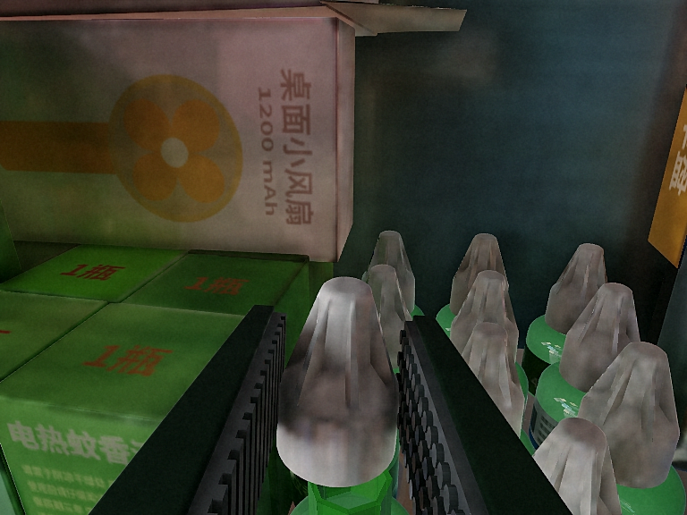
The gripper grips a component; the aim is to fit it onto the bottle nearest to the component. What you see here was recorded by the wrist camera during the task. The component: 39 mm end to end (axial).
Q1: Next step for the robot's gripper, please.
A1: Tilt the component's back end 4° left, pivoting on its lower end. Move the component 3 mm right and 6 mm to the far side. Then guide it straight on.
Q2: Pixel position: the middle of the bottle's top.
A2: [349, 477]
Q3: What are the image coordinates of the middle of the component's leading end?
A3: [336, 439]
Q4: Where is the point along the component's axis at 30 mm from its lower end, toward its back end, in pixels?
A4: [344, 325]
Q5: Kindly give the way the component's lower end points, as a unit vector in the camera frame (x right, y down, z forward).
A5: [-0.06, 0.93, 0.37]
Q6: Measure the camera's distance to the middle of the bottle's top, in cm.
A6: 13.4 cm
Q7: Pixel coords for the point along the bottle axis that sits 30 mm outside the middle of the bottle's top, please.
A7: [350, 380]
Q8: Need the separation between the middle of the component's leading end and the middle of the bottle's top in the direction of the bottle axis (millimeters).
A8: 18 mm
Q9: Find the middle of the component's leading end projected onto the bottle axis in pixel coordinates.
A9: [350, 421]
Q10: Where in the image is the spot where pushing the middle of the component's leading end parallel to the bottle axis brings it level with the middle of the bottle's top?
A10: [336, 497]
